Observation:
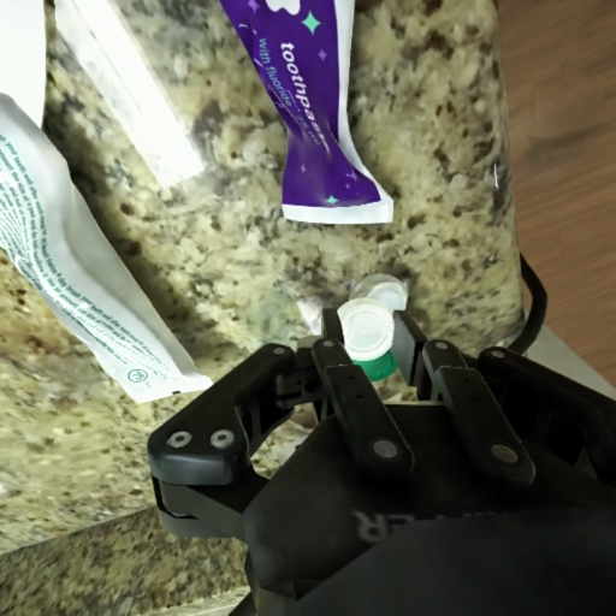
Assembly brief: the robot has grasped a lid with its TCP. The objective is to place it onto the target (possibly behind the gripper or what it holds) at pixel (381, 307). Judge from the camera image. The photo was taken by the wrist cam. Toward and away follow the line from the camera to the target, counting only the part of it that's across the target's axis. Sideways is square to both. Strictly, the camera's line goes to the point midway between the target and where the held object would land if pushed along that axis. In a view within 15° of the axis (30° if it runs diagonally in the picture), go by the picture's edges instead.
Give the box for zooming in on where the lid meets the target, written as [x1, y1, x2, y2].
[280, 220, 450, 390]
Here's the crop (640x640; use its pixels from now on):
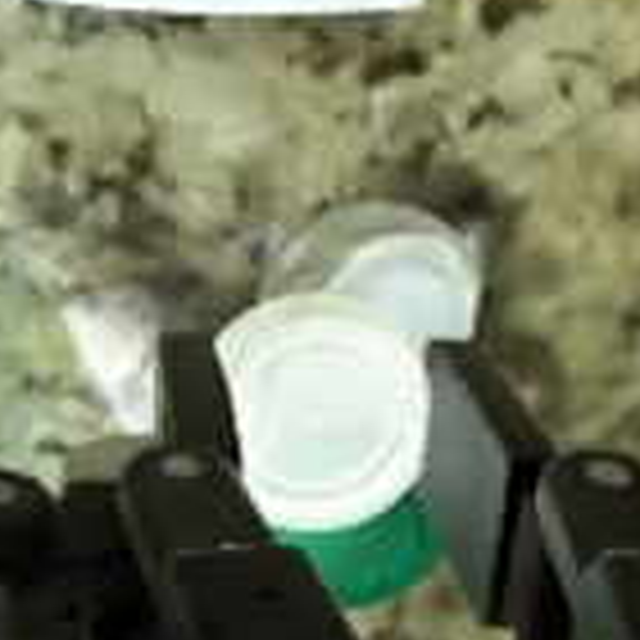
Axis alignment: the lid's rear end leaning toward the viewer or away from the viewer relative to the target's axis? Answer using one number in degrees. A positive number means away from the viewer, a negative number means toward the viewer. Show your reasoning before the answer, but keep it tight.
If it were straight, the lid would be seen about 38° from end-on
It's seen about 26° from end-on
Its rear end leans 38 - 26 = 12° toward the viewer, so its leading end points away from the viewer
Final answer: -12
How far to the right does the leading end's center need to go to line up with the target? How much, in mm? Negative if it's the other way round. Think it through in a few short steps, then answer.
Leading end at [308, 403], target at [380, 330]
Gap along the axis ≈ 10.5 mm
Pushed straight on, it lands at [294, 360]
Its miss has a component of 91.4 px to the left
Scale that way ≈ 7.11 px/mm
Offset = 91.4 / 7.11 = 12.9 mm
Final answer: 12.9
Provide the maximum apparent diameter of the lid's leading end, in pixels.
236 px
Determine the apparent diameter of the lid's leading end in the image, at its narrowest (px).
212 px
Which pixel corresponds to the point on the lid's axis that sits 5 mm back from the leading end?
[314, 419]
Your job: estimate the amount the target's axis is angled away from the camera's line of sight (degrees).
36°
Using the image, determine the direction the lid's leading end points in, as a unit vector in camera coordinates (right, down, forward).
[0.00, -0.36, 0.93]
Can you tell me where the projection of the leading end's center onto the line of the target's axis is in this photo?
[399, 372]
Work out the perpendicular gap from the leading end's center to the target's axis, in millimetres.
12.9 mm
